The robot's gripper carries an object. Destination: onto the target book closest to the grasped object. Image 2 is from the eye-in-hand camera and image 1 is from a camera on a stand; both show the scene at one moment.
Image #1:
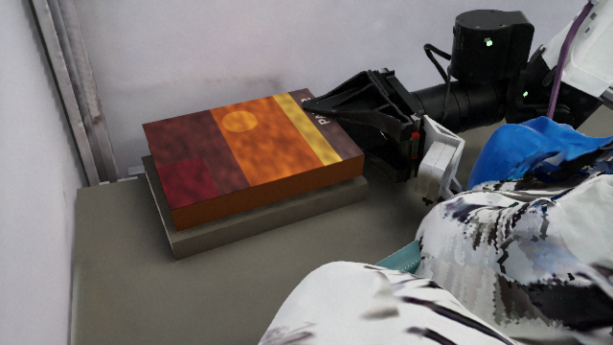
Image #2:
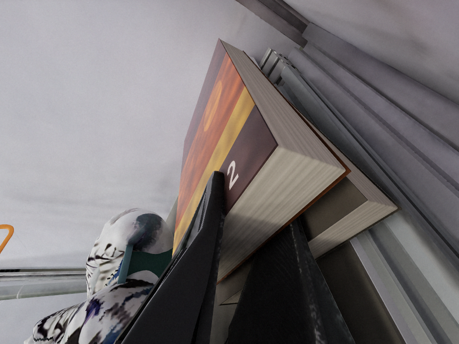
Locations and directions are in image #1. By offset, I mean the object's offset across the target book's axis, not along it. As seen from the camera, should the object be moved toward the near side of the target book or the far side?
near
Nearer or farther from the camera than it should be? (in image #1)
farther
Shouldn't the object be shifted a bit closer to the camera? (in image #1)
Yes
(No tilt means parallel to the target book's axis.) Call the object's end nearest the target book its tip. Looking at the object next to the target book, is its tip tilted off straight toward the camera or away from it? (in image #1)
Its tip is tilted off away from the camera.
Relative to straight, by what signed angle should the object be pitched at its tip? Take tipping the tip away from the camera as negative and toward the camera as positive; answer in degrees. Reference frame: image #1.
+2°
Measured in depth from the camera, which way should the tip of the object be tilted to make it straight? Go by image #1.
Toward the camera
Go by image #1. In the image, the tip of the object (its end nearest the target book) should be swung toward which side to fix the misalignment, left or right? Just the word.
left
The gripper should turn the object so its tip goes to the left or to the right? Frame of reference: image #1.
So the tip goes to the left.
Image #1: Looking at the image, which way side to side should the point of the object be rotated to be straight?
Left
